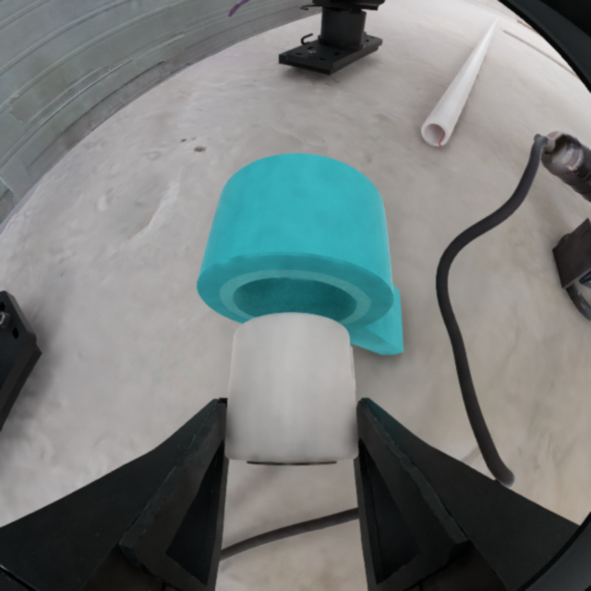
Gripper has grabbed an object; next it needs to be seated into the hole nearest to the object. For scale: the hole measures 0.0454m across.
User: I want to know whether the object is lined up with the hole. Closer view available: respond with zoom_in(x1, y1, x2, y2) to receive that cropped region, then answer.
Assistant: zoom_in(160, 190, 480, 510)
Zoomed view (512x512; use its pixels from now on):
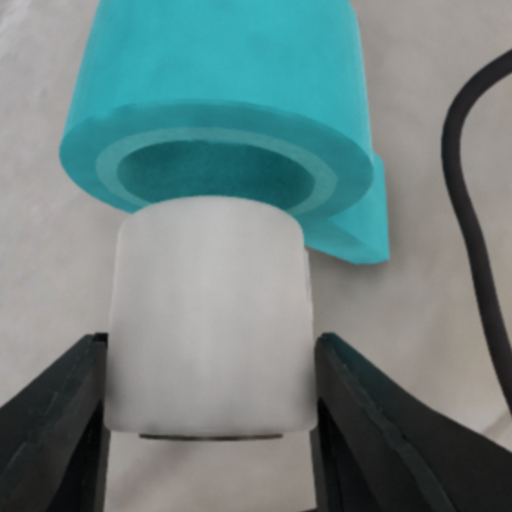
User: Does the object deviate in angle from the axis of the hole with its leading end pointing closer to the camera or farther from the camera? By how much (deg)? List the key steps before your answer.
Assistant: If it were straight, the object would be seen about 75° from end-on
It's seen about 67° from end-on
Its back end leans 75 - 67 = 8° closer to the camera, so its leading end points farther from the camera
Answer: farther, 8°
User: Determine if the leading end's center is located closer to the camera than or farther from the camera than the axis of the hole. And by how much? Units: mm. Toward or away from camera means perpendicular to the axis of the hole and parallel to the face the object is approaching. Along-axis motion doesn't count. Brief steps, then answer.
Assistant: Leading end at (210, 237), hole at (214, 185)
Gap along the axis ≈ 11.6 mm
Pushed straight in, it lands at (214, 189)
Its miss has a component of 4.0 px farther from the camera
Scale that way ≈ 1.58 px/mm
Offset = 4.0 / 1.58 = 2.5 mm
Answer: farther, 2.5 mm
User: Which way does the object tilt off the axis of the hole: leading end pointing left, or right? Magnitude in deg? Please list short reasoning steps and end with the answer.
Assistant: Leading end at (210, 237)
30 mm back along its center line: (210, 370)
If it were straight, that would be at (200, 371)
The difference has a component of 10.2 px right
At about 4.81 px/mm, that's 10.2 / 4.81 = 2.1 mm
Its back end leans asin(2.1 / 30) = 4° that way, so its leading end points left
Answer: left, 4°
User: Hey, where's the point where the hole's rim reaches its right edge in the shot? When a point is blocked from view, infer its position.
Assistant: (312, 193)
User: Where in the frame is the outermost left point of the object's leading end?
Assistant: (119, 235)
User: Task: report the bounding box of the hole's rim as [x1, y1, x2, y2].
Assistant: [116, 140, 315, 217]
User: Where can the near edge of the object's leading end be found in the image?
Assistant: (212, 193)
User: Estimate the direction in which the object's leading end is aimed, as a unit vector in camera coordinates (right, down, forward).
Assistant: [0.00, -0.85, 0.53]
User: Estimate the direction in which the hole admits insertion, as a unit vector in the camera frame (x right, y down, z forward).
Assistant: [0.07, -0.91, 0.40]
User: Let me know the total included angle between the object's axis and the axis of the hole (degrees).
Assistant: 9°
